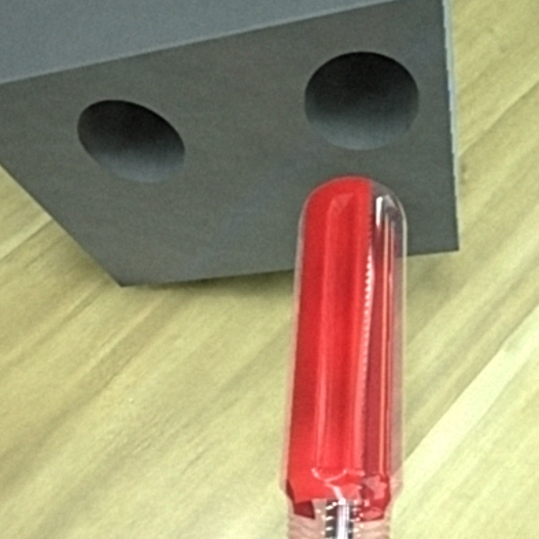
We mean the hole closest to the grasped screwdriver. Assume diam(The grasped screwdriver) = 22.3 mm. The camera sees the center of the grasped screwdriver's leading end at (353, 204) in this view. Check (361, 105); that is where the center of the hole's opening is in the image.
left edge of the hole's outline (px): (303, 103)
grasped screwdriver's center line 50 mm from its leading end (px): (343, 427)
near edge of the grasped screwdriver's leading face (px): (354, 171)
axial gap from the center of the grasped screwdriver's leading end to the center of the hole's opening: 18.7 mm
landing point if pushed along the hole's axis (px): (356, 133)

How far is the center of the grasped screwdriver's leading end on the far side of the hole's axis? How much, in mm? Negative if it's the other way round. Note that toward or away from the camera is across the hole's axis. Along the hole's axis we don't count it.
+7.3

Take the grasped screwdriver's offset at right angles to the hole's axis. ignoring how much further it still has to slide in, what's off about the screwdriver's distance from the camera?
it's too far

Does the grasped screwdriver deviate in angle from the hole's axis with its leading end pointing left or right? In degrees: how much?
0°

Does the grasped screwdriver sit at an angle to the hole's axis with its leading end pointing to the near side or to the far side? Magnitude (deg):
0°

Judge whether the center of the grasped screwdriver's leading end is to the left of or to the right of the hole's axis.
left
